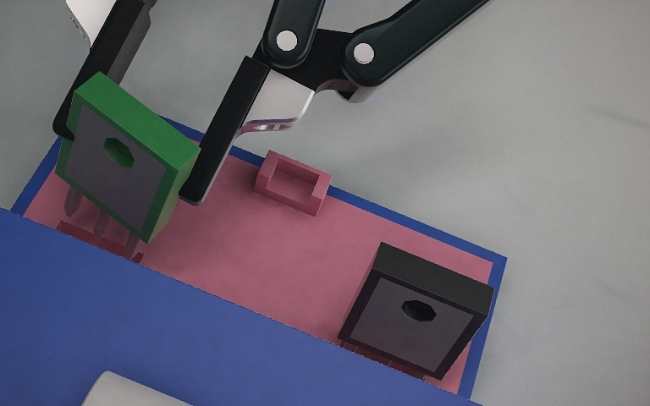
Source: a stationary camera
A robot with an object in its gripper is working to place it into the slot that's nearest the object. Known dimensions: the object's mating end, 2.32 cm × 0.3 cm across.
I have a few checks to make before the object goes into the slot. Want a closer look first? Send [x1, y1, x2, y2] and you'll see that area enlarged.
[0, 80, 250, 330]
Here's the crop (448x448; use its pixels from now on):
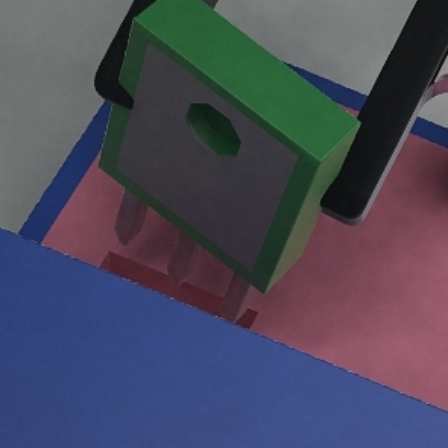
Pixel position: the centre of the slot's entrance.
(177, 291)
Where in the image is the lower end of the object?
(175, 281)
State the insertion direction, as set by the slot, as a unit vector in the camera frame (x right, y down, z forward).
[-0.21, 0.52, 0.83]
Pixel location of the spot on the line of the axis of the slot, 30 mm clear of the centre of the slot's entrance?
(179, 186)
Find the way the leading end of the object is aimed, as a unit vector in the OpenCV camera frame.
[-0.36, 0.52, 0.77]
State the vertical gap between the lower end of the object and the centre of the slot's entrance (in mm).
2.8 mm
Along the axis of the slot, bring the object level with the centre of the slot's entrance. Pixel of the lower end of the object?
(175, 290)
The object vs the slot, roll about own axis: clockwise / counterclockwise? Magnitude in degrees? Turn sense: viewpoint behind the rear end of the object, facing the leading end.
Clockwise, 13.2°
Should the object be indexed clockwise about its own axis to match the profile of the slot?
No
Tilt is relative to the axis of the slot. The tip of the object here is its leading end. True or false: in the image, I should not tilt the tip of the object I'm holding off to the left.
True
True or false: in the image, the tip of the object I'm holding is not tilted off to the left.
False
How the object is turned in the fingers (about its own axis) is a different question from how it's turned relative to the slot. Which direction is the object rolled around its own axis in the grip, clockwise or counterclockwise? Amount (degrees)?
Clockwise, 12.5°
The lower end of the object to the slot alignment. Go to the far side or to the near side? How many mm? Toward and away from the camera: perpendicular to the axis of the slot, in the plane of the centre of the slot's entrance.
Near side, 0.1 mm
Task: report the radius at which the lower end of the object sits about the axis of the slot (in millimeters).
0.3 mm
